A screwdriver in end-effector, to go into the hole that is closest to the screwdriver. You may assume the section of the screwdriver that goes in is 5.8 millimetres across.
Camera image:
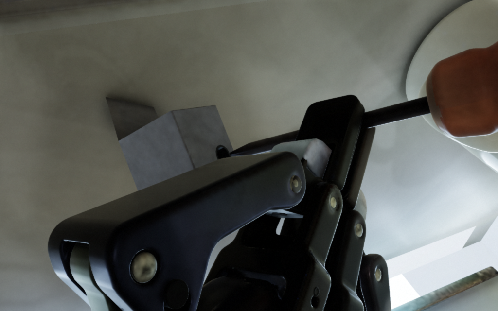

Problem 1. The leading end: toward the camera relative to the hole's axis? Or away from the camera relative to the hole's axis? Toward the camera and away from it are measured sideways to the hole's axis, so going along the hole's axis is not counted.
Away
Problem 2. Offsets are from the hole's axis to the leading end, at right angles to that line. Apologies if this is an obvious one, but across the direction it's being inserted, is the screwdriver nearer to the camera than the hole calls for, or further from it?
further
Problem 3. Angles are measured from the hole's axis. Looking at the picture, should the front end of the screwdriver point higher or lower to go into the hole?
lower
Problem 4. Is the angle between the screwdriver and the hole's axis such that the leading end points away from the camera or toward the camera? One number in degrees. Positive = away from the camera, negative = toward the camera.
4
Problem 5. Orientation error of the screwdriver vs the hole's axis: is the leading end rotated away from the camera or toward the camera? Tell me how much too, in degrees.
Away, 4 degrees
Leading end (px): (231, 154)
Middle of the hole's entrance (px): (223, 155)
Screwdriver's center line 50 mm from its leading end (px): (329, 129)
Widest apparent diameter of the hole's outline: 18 px
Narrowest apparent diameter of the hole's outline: 11 px
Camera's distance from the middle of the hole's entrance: 18.1 cm
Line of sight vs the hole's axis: 54 degrees
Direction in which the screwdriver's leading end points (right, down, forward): [-0.78, 0.19, 0.60]
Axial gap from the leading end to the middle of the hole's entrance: 1.5 mm
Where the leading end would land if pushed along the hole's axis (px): (228, 155)
